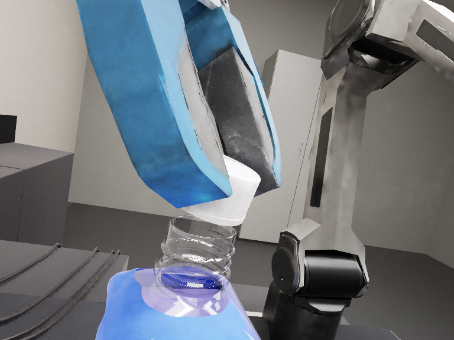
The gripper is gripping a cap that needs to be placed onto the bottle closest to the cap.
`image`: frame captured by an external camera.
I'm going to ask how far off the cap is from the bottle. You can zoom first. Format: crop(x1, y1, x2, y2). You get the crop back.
crop(110, 140, 250, 280)
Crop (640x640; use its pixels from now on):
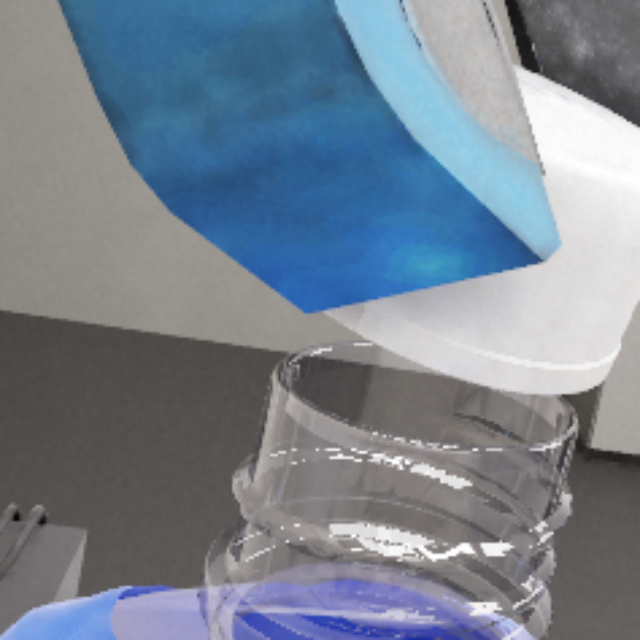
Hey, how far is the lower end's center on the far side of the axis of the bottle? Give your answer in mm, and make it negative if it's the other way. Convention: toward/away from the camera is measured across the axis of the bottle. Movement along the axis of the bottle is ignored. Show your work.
Lower end at (440, 291), bottle at (429, 387)
Gap along the axis ≈ 10.0 mm
Pushed straight on, it lands at (423, 378)
Its miss has a component of 8.0 px to the far side
Scale that way ≈ 2.98 px/mm
Offset = 8.0 / 2.98 = 2.7 mm
Answer: 2.7
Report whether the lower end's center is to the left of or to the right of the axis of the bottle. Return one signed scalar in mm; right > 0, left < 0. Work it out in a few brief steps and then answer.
Lower end at (440, 291), bottle at (429, 387)
Gap along the axis ≈ 10.0 mm
Pushed straight on, it lands at (423, 378)
Its miss has a component of 7.3 px left
Scale that way ≈ 9.12 px/mm
Offset = 7.3 / 9.12 = 0.8 mm
Answer: -0.8
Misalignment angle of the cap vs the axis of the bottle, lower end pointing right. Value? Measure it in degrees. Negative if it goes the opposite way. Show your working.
Lower end at (440, 291)
20 mm back along its center line: (511, 128)
If it were straight, that would be at (474, 114)
The difference has a component of 39.0 px right
At about 9.33 px/mm, that's 39.0 / 9.33 = 4.2 mm
Its rear end leans asin(4.2 / 20) = 12° that way, so its lower end points left
Answer: -12
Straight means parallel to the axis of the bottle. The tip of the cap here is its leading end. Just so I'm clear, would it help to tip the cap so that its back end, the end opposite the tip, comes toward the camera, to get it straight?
No
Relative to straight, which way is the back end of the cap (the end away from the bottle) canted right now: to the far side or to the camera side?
Camera side
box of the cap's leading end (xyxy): [263, 204, 608, 395]
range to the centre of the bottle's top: 13.9 cm
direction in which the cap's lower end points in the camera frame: [-0.40, 0.89, 0.21]
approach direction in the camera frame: [-0.19, 0.97, 0.12]
